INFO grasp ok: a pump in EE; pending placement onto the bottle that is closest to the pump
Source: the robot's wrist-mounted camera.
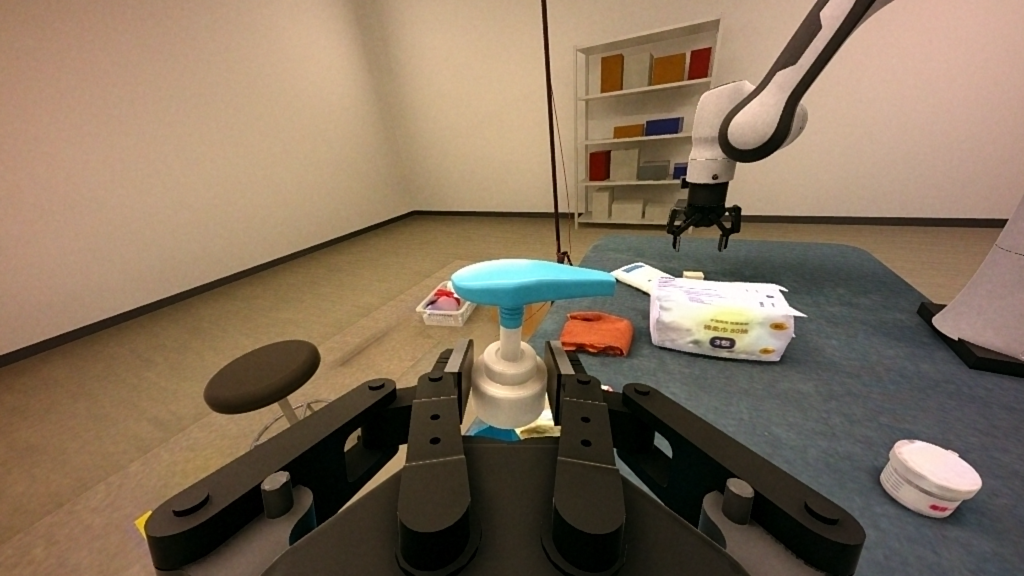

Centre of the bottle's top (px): (493, 447)
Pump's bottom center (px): (508, 398)
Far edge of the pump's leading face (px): (503, 374)
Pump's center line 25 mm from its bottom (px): (510, 357)
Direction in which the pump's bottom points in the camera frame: [-0.03, 0.90, 0.43]
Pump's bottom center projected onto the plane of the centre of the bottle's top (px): (513, 431)
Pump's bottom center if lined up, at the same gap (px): (487, 413)

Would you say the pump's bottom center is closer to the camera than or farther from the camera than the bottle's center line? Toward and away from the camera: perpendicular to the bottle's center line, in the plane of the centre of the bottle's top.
Farther

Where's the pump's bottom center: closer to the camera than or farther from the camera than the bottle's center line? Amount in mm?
6.6 mm farther

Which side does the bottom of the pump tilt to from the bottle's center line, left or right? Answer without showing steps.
Left
